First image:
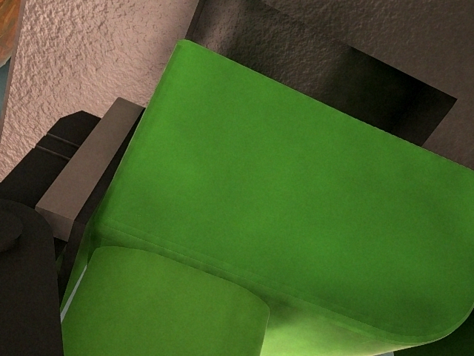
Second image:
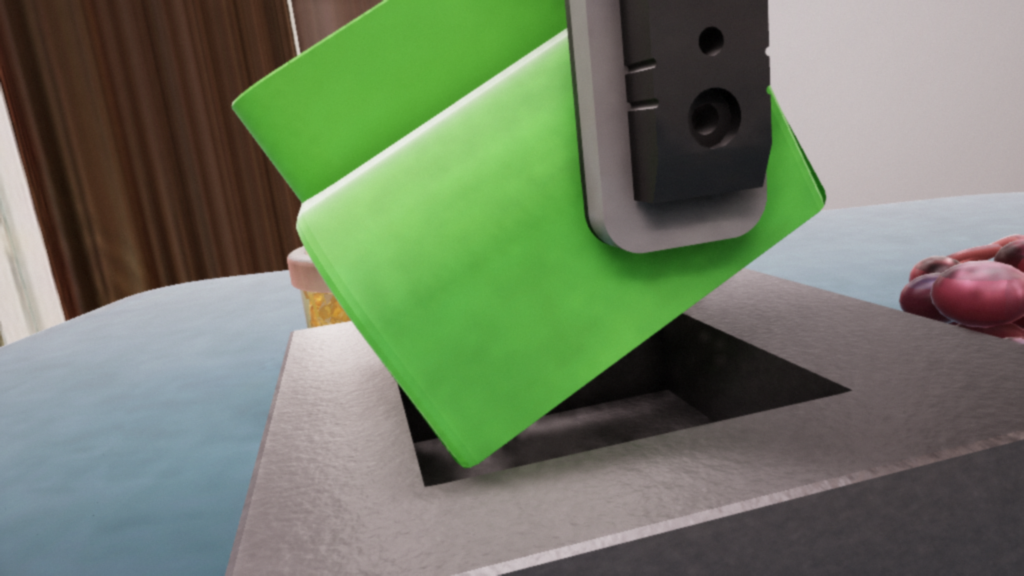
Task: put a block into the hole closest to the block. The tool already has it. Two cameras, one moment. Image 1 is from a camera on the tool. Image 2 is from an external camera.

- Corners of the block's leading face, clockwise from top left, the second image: (407, 344), (637, 181), (831, 203), (465, 474)

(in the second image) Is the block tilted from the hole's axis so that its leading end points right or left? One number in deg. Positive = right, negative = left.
24

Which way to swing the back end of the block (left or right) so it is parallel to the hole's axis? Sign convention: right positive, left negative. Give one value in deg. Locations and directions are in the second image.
24
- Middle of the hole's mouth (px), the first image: (275, 149)
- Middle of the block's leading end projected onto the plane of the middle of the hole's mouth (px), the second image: (582, 369)

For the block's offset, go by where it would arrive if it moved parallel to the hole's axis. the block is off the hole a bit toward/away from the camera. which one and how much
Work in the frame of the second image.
toward, 0.6 mm

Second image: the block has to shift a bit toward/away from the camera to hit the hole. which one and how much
away, 0.6 mm

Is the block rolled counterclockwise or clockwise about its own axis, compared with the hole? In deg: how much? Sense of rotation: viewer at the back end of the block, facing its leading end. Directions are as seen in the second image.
Counterclockwise, 1°

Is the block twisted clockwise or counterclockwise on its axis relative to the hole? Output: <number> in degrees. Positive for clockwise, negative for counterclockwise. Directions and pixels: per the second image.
-1
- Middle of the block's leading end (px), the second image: (574, 289)
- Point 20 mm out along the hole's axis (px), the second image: (567, 262)
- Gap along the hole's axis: 15.1 mm
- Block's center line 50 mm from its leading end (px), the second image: (415, 34)

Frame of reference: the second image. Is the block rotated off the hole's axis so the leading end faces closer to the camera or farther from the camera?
Farther

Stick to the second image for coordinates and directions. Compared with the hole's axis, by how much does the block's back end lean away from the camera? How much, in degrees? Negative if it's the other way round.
-10
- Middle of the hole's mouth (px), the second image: (578, 368)
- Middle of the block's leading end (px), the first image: (276, 180)
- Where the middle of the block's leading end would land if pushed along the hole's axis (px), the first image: (279, 149)
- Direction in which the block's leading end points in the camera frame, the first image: [0.26, -0.82, 0.51]
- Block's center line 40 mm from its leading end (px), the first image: (232, 349)
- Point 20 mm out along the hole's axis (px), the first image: (270, 192)

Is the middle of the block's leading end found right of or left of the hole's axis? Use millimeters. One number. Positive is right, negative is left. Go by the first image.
1.0
